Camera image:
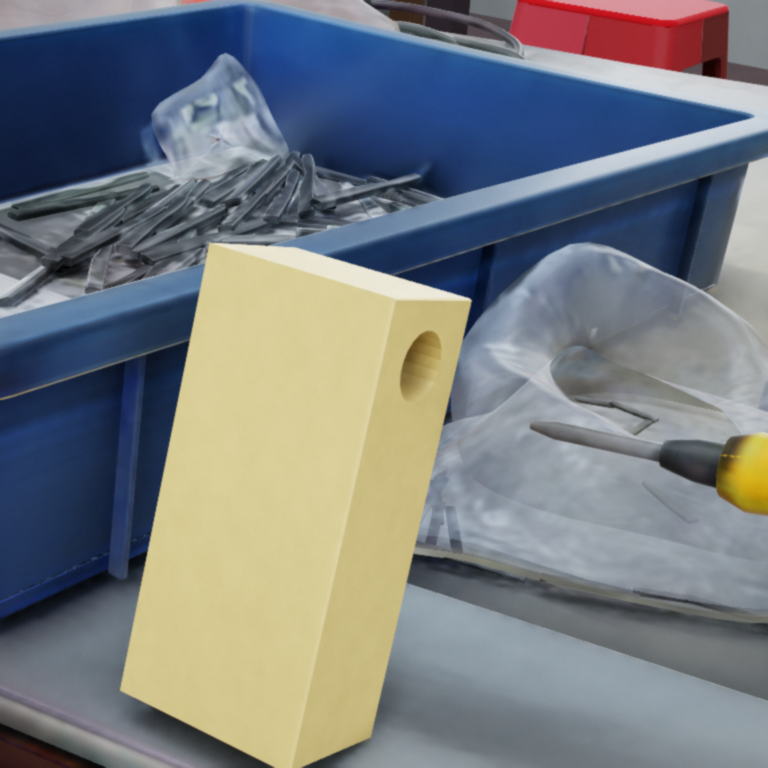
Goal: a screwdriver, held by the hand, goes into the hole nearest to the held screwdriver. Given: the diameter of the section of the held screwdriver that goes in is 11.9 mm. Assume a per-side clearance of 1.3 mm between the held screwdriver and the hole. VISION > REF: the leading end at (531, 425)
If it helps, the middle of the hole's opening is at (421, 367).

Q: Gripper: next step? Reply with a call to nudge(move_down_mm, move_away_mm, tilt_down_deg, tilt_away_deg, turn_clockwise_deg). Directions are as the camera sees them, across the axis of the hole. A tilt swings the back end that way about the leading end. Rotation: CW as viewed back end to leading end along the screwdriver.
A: nudge(-4.0, 0.7, 6, 0, 0)
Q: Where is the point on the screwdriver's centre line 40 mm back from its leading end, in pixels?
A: (738, 469)
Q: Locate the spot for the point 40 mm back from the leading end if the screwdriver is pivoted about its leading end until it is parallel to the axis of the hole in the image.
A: (733, 491)
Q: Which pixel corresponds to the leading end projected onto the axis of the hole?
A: (539, 405)
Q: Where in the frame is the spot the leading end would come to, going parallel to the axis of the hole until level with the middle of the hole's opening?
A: (412, 386)
